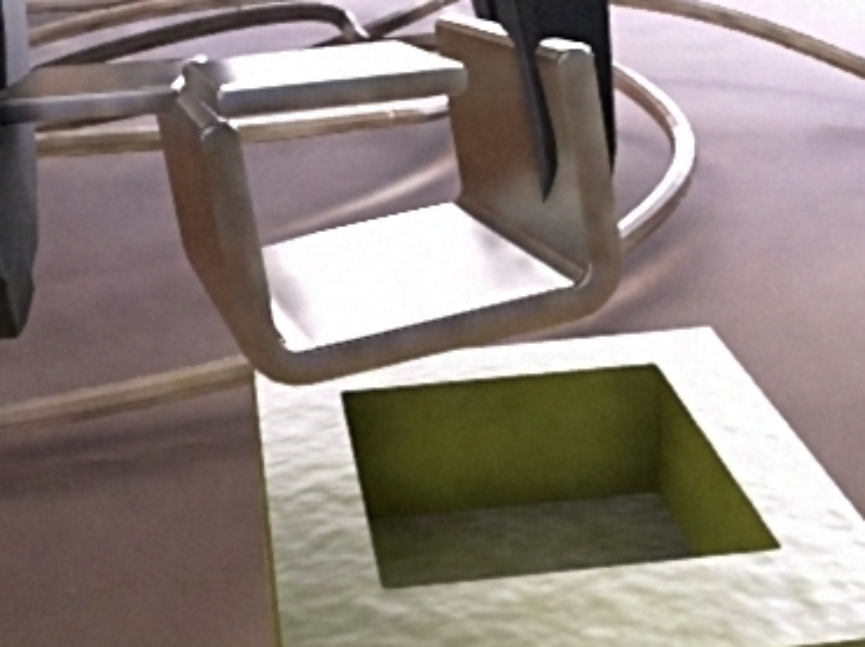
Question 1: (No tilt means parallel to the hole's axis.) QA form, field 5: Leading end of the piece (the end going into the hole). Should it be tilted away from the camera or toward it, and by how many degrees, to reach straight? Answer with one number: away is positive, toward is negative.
4.9°
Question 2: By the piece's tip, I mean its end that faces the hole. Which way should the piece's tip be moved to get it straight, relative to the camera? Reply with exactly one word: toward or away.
away
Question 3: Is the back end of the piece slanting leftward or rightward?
It slants leftward.
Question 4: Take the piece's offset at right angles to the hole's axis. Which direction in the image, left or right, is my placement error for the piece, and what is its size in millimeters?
Left, 10.3 mm
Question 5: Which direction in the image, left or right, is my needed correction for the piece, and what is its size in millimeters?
Right, 10.3 mm
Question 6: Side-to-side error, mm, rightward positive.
-10.3 mm
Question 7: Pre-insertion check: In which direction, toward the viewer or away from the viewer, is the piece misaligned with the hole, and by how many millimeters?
Away from the viewer, 0.6 mm
